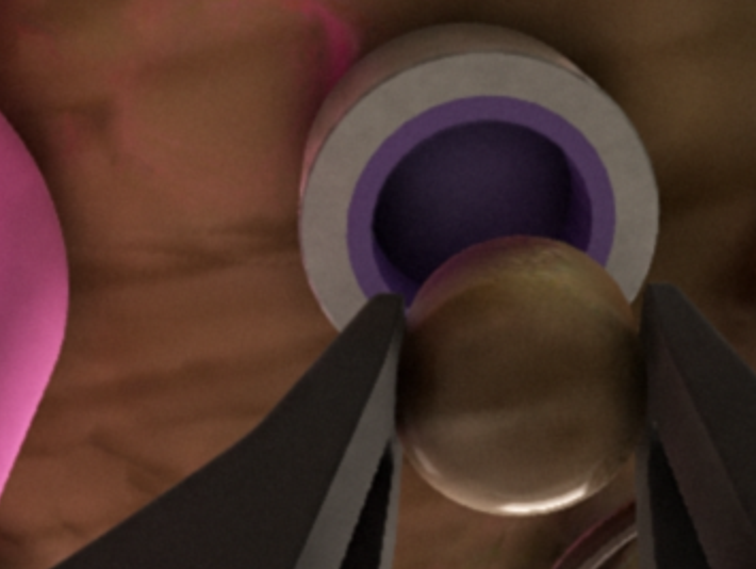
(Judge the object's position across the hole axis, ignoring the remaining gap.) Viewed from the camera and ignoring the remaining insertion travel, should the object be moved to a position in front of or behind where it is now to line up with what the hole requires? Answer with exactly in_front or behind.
in_front
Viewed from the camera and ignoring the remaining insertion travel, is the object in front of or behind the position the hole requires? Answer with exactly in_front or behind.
behind
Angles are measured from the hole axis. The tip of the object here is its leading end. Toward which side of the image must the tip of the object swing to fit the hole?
Left
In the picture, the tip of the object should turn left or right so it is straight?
left
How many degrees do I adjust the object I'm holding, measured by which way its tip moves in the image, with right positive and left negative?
-6°
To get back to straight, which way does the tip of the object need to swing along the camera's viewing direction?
Toward the camera
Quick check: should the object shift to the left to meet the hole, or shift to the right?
It should shift to the right.
